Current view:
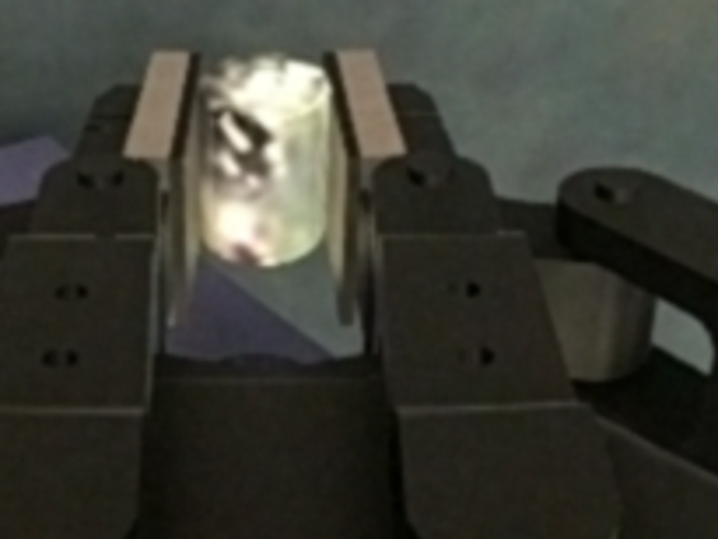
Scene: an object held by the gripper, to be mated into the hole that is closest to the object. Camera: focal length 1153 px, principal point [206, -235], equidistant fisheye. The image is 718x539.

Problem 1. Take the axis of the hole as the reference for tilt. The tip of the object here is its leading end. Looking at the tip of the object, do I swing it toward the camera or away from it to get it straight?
Toward

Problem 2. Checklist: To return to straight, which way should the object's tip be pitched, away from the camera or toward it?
The tip should be pitched 5° toward the camera.

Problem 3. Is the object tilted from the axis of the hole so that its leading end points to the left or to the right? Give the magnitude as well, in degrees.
4° right

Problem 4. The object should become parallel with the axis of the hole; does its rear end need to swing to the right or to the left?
Right

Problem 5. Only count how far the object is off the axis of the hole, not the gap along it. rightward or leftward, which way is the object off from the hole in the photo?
leftward

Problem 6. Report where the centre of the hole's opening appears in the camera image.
[260, 390]

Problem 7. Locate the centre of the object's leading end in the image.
[262, 226]

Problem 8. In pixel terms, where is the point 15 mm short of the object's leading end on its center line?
[264, 136]

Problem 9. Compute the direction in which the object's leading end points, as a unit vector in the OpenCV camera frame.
[0.01, 0.96, 0.27]

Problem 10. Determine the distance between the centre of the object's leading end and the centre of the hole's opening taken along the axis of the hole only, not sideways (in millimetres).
30.6

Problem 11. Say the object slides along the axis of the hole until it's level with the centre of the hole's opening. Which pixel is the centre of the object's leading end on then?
[245, 393]

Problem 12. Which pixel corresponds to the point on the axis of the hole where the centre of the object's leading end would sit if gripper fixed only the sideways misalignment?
[278, 224]

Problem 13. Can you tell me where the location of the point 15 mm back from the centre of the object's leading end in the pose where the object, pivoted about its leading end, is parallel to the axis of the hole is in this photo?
[272, 131]

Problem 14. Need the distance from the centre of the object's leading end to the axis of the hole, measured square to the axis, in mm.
2.3
